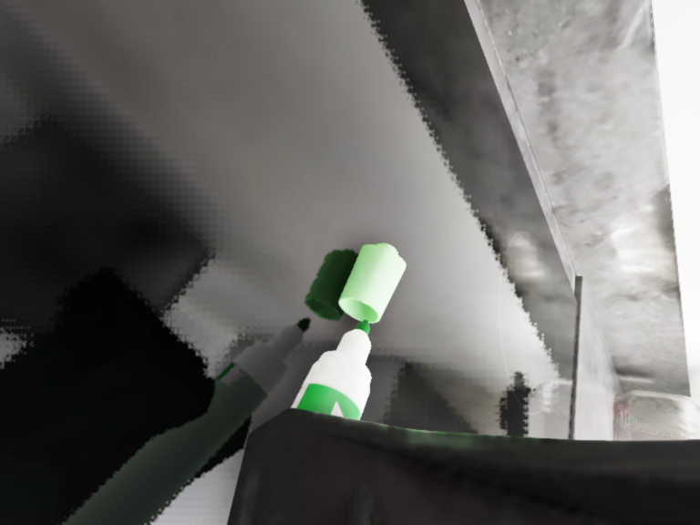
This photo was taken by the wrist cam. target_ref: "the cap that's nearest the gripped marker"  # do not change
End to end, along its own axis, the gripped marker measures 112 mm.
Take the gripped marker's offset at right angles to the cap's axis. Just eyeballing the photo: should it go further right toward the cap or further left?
It should go further left.
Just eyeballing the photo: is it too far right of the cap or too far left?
It's too far right.
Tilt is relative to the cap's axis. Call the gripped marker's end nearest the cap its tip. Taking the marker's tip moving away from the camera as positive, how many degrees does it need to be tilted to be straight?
-16°
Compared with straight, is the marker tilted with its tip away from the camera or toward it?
It's tilted with its tip away from the camera.
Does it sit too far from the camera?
No.
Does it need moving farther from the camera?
Yes.
